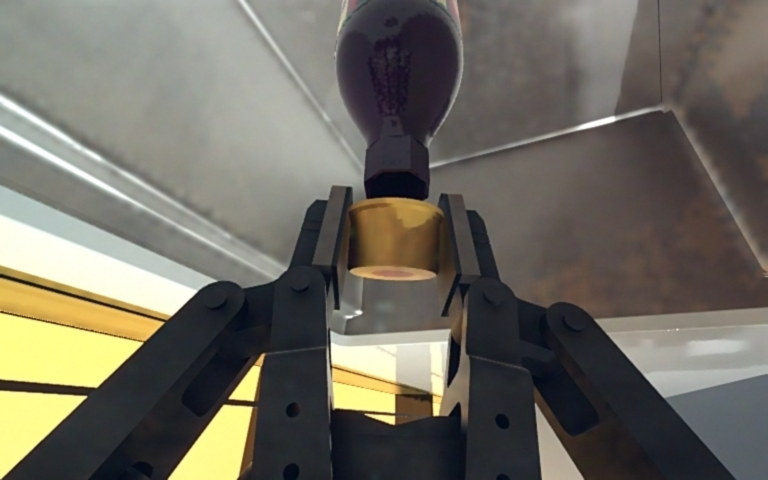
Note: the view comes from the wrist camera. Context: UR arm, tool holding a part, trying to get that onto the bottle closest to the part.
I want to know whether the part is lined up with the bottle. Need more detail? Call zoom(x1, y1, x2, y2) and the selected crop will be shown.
zoom(310, 110, 520, 320)
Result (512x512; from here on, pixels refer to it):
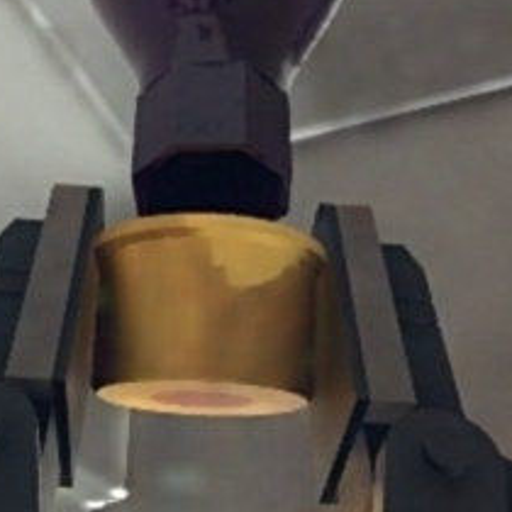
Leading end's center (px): (207, 258)
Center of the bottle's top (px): (212, 195)
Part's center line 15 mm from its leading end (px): (203, 363)
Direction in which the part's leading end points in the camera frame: [0.05, -0.97, 0.25]
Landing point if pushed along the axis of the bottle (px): (209, 171)
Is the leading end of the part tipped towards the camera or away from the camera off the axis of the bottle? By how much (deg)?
Towards, 14.0°
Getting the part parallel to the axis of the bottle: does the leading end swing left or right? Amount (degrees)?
Left, 1.4°
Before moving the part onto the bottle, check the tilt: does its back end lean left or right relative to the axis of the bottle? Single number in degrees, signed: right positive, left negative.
-1.4
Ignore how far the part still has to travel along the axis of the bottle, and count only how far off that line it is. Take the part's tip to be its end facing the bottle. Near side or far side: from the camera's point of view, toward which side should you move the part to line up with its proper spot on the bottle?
Far side
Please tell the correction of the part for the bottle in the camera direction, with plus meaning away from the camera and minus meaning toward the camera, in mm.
+5.9 mm
